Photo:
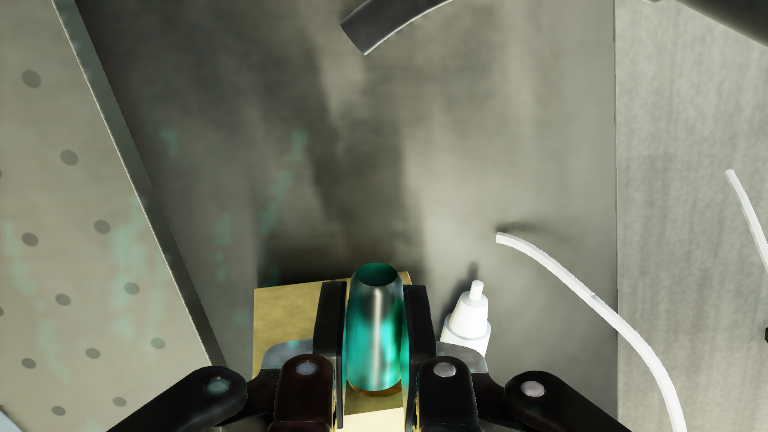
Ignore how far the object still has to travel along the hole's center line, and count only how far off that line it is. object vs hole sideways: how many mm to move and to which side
1.8 mm, right
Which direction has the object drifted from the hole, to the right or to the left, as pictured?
It has drifted to the left.
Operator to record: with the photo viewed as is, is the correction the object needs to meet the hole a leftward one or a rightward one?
Rightward
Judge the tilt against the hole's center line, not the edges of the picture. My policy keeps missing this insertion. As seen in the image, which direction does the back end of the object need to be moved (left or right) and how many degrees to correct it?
Left, 2 degrees
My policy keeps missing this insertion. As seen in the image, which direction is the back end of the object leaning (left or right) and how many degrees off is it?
Right, 2 degrees
